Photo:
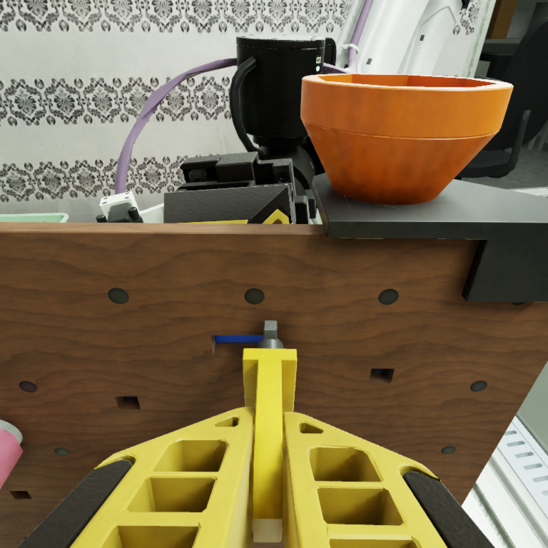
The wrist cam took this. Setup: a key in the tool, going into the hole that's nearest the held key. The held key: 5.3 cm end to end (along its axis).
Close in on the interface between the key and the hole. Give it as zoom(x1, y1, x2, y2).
zoom(60, 218, 390, 548)
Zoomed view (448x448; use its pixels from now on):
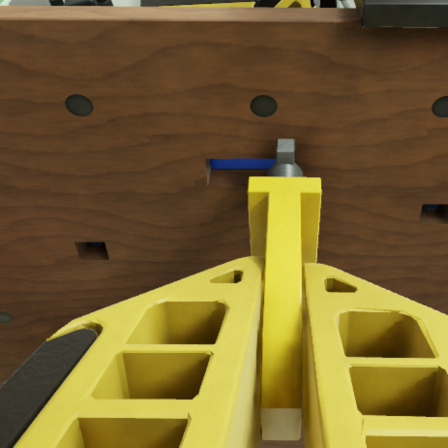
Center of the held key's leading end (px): (285, 163)
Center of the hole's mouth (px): (244, 172)
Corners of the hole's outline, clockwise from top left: (205, 158), (281, 158), (281, 185), (208, 185)
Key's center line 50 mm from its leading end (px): (281, 404)
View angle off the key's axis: 46°
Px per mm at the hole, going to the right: 4.2
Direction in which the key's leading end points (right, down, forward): [0.00, -0.60, 0.80]
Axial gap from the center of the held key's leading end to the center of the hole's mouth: 2.1 mm
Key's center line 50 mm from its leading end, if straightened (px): (287, 396)
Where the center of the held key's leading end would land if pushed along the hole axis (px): (285, 157)

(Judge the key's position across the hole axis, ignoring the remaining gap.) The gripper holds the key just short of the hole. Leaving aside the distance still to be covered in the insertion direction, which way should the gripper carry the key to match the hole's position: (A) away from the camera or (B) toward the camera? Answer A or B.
A

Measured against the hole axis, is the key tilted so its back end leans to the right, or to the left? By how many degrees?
Left, 1°

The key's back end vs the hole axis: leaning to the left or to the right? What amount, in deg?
Left, 1°

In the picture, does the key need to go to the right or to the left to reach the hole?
It needs to go to the left.

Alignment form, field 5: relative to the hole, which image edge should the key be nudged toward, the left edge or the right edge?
Left edge

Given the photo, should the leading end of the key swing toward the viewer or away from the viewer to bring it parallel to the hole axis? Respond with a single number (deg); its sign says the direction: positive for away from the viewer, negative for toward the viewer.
+3
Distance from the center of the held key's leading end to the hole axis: 11.1 mm
